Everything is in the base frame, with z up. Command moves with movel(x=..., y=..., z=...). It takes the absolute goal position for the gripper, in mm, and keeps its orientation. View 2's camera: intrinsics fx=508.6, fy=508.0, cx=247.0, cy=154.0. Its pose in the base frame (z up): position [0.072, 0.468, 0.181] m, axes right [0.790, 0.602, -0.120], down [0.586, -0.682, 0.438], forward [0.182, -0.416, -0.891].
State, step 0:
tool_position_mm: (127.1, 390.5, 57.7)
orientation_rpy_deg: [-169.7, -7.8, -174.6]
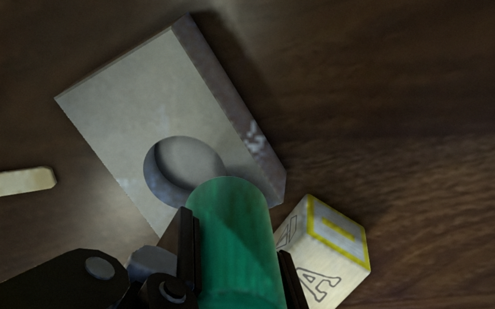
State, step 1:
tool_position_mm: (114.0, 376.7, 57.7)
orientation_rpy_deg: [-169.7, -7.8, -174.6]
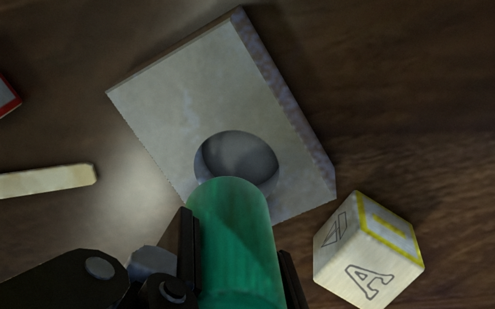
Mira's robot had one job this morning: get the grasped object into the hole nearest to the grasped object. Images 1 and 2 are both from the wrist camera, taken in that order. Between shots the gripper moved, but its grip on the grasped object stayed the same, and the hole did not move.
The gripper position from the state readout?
(114.0, 376.7, 57.7)

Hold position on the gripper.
movel(x=114.0, y=376.7, z=57.7)

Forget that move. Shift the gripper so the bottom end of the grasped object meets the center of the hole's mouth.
movel(x=108.1, y=388.5, z=50.1)

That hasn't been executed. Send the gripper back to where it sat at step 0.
movel(x=127.1, y=390.5, z=57.7)
